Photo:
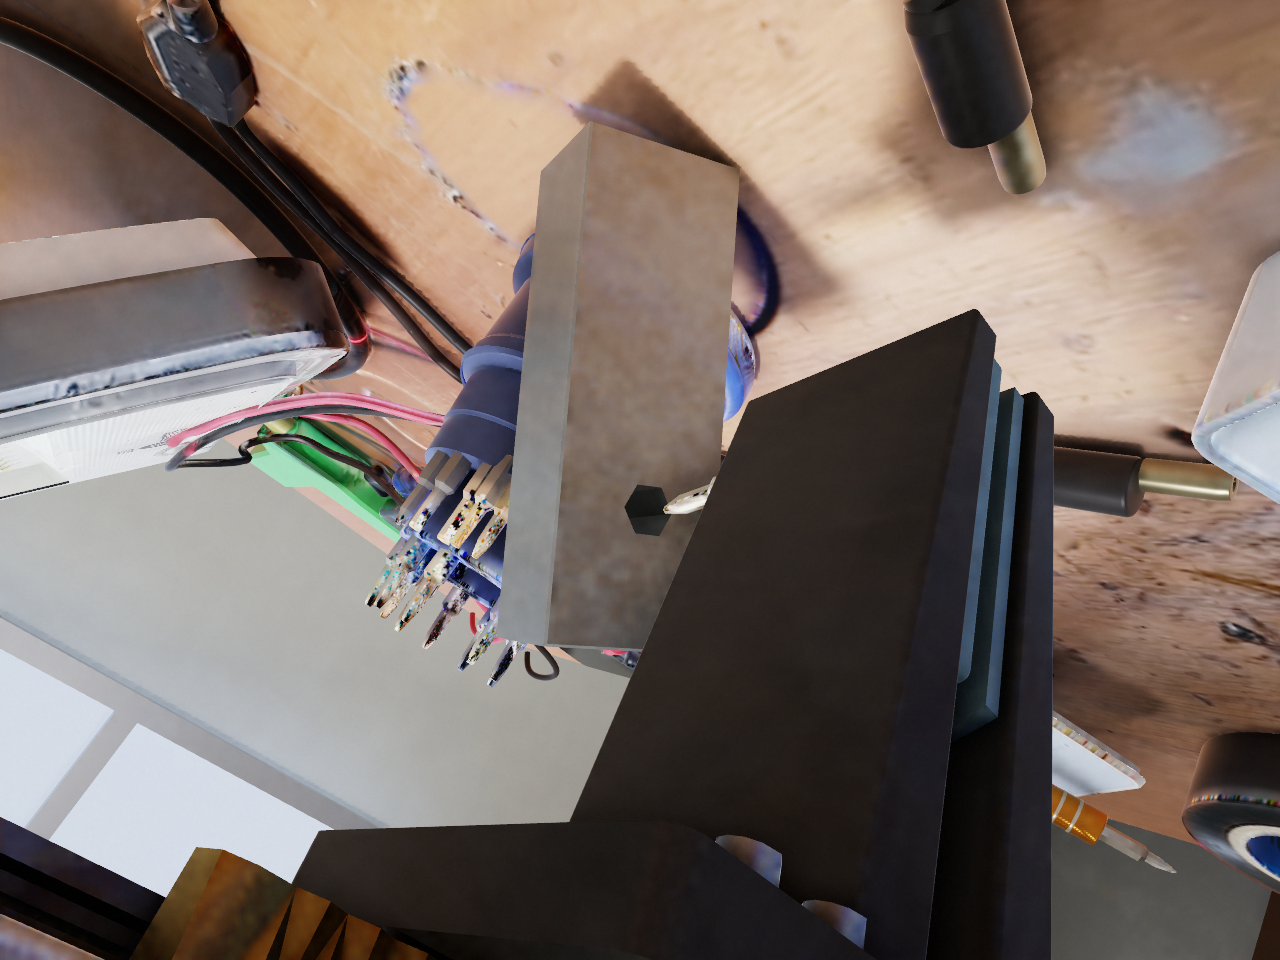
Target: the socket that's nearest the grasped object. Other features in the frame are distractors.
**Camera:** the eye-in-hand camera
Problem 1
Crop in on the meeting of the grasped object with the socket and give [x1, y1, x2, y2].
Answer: [580, 440, 720, 580]
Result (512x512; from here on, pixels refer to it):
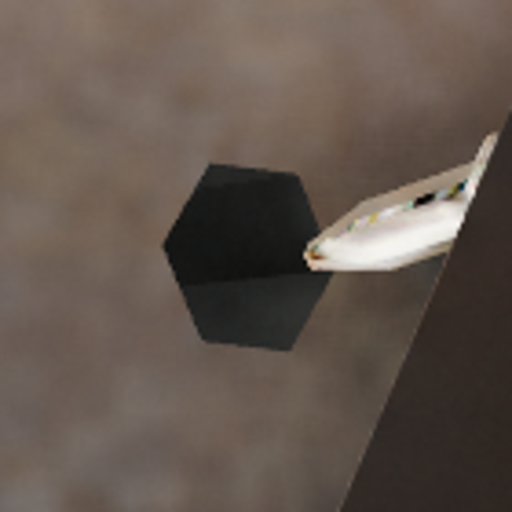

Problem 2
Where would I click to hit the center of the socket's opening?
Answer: (249, 257)

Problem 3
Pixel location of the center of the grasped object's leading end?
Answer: (311, 258)

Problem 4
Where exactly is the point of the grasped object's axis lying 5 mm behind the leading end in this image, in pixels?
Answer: (407, 223)

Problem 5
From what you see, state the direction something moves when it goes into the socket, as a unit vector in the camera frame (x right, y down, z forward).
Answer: [-0.46, 0.08, 0.89]

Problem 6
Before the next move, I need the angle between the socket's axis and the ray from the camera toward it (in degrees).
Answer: 27.8°

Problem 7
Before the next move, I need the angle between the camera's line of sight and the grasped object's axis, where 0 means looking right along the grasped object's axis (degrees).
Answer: 49.1°

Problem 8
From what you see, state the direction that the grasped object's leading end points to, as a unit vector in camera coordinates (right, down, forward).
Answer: [-0.69, 0.28, 0.66]

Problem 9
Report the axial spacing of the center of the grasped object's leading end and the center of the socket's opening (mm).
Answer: 3 mm

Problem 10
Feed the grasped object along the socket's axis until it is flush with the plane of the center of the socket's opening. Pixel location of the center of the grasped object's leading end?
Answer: (273, 262)

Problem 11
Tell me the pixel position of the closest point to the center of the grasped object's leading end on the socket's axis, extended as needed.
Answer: (286, 253)

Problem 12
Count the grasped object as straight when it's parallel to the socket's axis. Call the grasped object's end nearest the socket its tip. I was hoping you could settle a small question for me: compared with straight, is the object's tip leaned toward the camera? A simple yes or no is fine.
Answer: Yes

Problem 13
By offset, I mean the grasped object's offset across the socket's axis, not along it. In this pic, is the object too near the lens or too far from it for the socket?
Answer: Too far

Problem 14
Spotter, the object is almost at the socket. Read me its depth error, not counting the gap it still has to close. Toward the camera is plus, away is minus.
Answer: -1 mm

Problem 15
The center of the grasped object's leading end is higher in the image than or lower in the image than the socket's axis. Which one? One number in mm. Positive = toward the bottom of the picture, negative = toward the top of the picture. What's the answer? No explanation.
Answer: 0

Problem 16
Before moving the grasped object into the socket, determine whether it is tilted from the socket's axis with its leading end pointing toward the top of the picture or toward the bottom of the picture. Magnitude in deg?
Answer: Down, 10.0°

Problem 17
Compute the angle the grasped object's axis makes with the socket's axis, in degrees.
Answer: 21.8°
